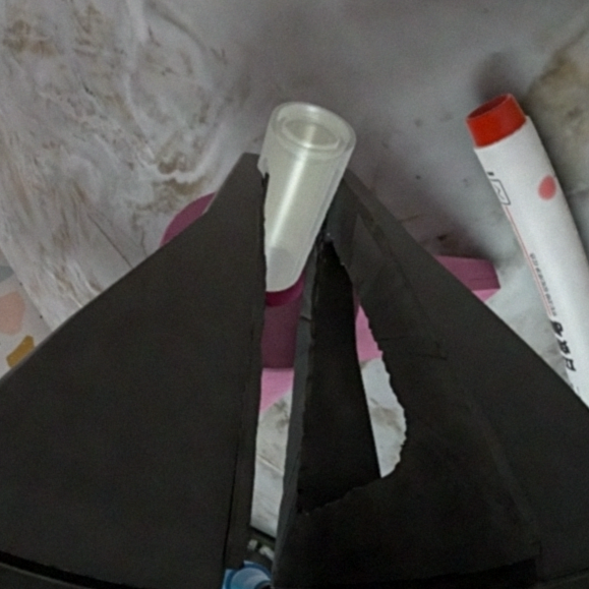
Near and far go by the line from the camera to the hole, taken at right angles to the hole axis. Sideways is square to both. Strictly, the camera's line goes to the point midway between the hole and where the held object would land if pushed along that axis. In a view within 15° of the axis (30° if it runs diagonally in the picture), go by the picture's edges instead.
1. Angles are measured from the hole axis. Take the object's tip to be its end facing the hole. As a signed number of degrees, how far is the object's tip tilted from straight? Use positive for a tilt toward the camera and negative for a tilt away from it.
+2°
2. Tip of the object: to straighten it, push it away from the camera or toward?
Away
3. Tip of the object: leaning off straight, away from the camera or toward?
Toward
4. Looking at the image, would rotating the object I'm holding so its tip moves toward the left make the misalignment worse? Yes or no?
No
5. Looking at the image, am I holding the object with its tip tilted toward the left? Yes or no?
No
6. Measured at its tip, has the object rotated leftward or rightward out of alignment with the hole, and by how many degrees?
Rightward, 7°
